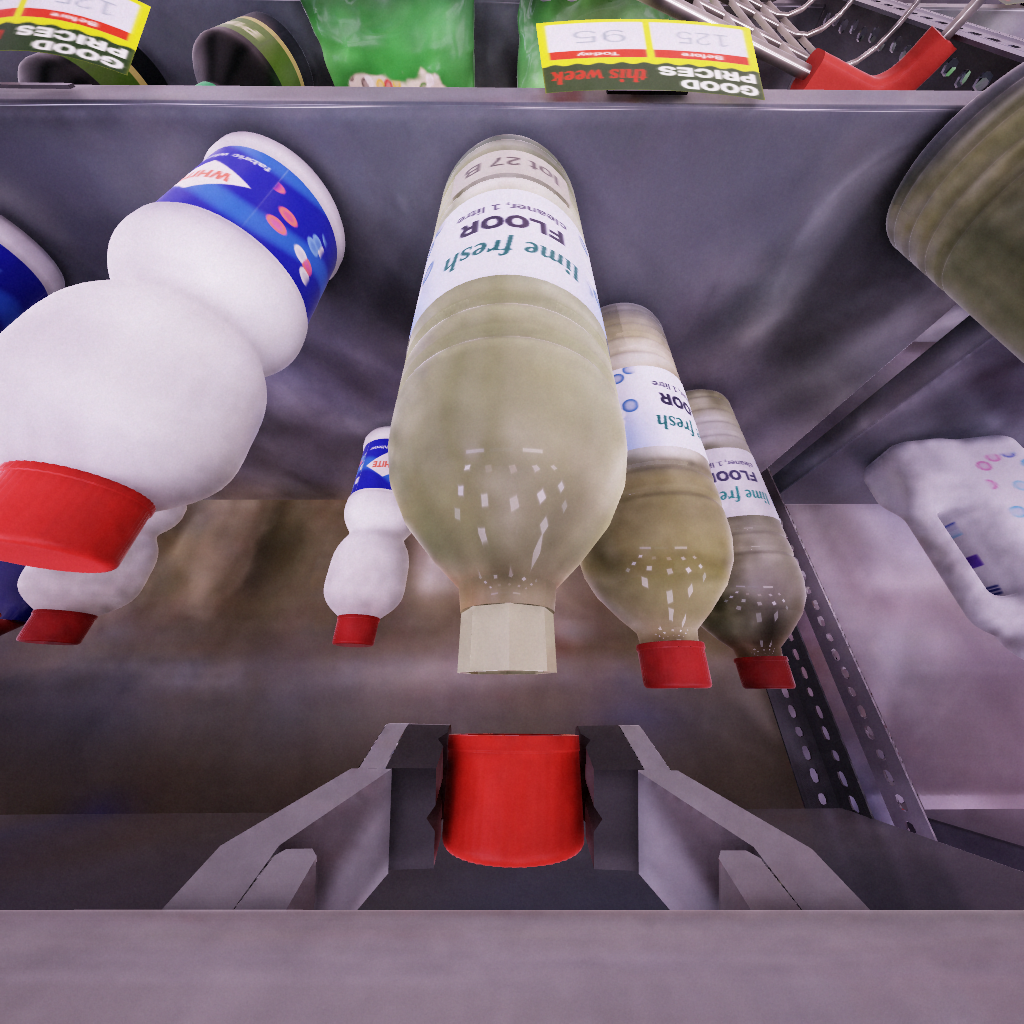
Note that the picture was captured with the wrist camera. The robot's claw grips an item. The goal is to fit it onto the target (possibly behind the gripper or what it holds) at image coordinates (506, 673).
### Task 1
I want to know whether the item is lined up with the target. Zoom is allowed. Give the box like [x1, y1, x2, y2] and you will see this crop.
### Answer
[370, 660, 670, 960]
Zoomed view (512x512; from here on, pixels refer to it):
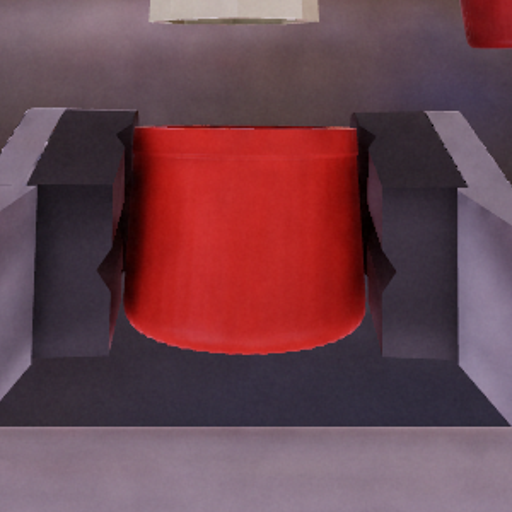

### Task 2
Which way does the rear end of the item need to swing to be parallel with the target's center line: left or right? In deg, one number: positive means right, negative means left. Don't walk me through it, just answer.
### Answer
0

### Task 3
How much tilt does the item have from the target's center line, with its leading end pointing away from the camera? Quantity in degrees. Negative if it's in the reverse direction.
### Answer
5

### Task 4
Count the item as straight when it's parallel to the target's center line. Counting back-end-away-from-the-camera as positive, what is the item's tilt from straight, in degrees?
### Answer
-5 degrees

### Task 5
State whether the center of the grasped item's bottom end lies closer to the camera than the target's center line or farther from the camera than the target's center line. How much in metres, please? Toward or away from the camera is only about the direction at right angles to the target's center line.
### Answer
Can't tell exactly from this view: probably between 0.0170 m closer and 0.0050 m farther. I'd look again from closer, or from another side.
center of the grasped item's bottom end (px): (245, 127)
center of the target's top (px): (233, 22)
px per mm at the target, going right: 6.6
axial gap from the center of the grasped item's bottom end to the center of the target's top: 0.0131 m
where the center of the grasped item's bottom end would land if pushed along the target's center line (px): (244, 22)
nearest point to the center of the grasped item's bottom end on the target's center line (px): (233, 126)
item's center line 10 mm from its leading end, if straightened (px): (245, 219)
